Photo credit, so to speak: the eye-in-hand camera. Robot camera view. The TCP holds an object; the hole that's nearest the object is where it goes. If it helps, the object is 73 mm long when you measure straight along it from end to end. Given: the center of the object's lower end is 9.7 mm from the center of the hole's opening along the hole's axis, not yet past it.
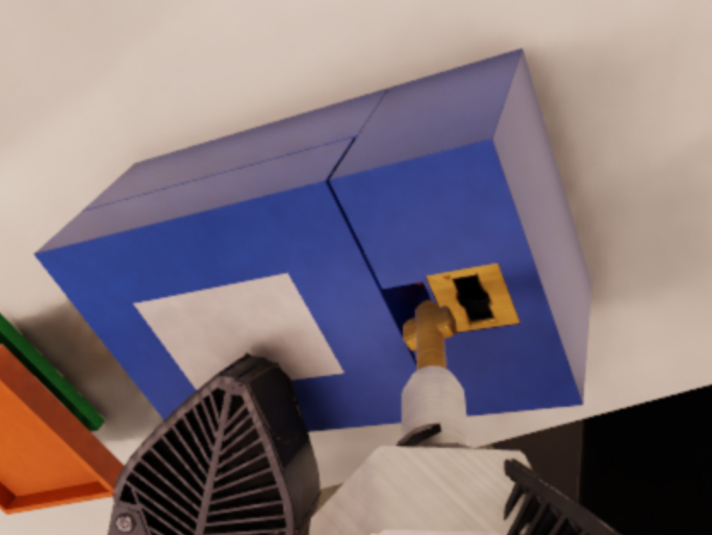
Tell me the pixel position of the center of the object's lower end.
(428, 304)
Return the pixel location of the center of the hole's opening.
(473, 300)
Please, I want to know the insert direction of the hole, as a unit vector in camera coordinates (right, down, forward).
[0.22, -0.61, 0.76]
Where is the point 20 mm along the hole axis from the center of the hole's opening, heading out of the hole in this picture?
(457, 357)
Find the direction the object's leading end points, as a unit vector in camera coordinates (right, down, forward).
[-0.03, -0.60, 0.80]
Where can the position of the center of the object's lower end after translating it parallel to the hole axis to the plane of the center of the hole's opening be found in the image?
(437, 278)
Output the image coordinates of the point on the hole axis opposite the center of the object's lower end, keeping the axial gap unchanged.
(465, 326)
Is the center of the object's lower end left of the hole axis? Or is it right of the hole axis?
Left
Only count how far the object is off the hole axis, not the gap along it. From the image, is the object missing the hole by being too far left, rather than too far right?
Yes
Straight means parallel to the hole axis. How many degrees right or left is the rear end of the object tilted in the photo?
13° right.
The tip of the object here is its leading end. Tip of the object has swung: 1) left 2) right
1
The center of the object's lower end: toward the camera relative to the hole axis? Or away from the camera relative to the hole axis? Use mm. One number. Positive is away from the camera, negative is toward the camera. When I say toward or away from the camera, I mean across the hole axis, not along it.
-2.9
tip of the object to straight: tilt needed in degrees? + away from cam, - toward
-5°
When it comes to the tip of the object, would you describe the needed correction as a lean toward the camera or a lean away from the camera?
Toward
